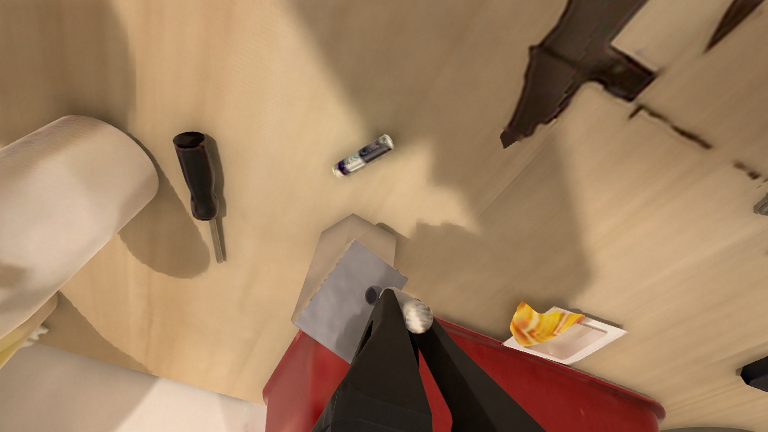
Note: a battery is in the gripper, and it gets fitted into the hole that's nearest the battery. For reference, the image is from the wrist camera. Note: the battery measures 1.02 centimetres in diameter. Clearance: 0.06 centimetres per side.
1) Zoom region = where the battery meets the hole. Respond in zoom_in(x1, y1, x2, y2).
zoom_in(330, 250, 450, 370)
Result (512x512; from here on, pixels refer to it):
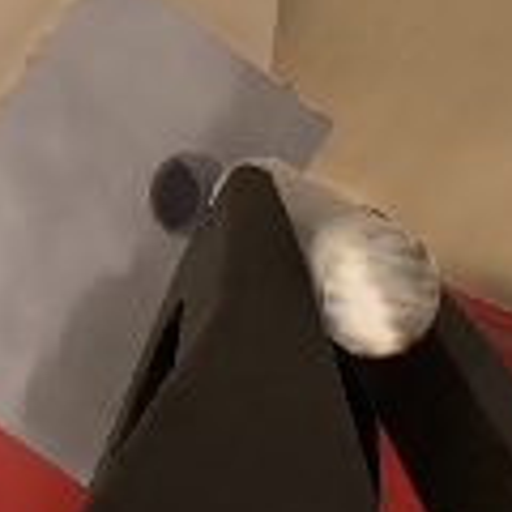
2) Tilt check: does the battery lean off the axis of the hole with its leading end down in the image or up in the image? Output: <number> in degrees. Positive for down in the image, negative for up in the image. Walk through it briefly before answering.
Leading end at (254, 203)
30 mm back along its center line: (331, 257)
If it were straight, that would be at (355, 203)
The difference has a component of 54.3 px down in the image
At about 11.64 px/mm, that's 54.3 / 11.64 = 4.7 mm
Its rear end leans asin(4.7 / 30) = 9° that way, so its leading end points up in the image
Answer: -9
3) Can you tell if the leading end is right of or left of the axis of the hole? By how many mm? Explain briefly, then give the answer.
Leading end at (254, 203), hole at (190, 194)
Gap along the axis ≈ 41.6 mm
Pushed straight in, it lands at (162, 202)
Its miss has a component of 28.0 px left
Scale that way ≈ 7.19 px/mm
Offset = 28.0 / 7.19 = 3.9 mm
Answer: 3.9 mm left
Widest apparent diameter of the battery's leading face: 98 px
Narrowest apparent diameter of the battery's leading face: 91 px
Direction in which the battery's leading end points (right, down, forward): [-0.21, 0.07, 0.98]
